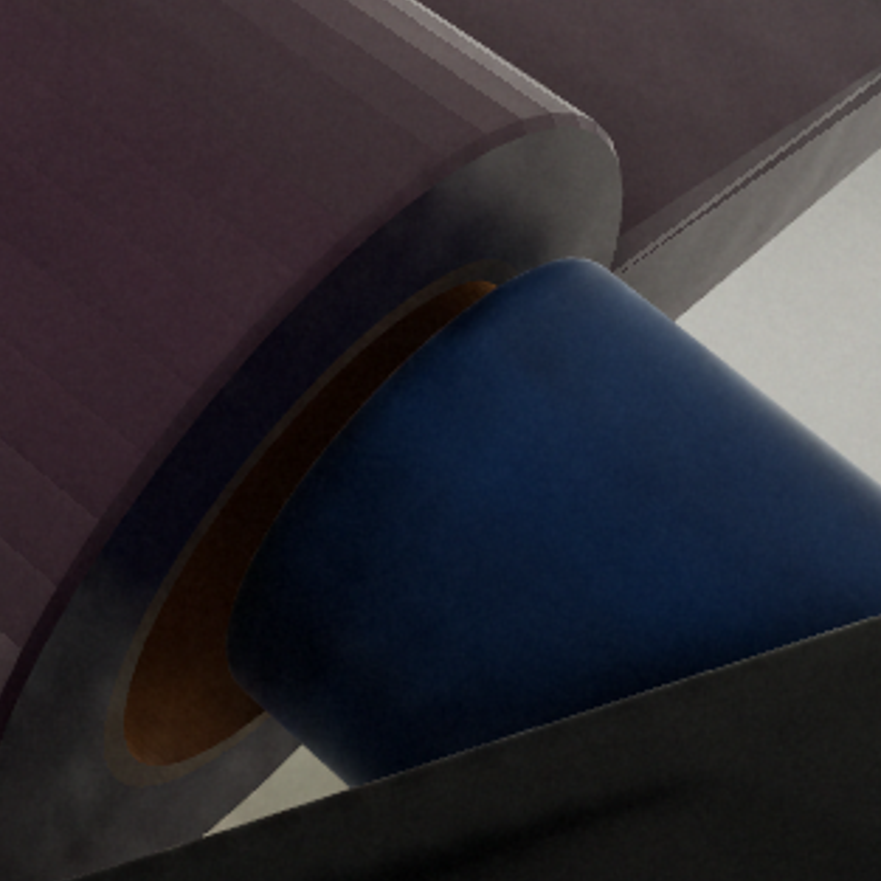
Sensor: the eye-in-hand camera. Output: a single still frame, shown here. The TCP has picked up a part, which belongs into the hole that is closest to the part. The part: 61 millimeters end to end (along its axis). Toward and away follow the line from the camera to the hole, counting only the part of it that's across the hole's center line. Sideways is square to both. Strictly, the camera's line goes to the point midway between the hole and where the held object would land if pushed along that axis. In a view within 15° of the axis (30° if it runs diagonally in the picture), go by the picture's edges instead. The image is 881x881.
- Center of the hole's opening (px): (334, 526)
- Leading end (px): (417, 465)
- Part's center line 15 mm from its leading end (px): (626, 650)
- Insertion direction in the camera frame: [-0.78, -0.53, 0.34]
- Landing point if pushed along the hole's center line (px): (402, 453)
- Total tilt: 4 degrees
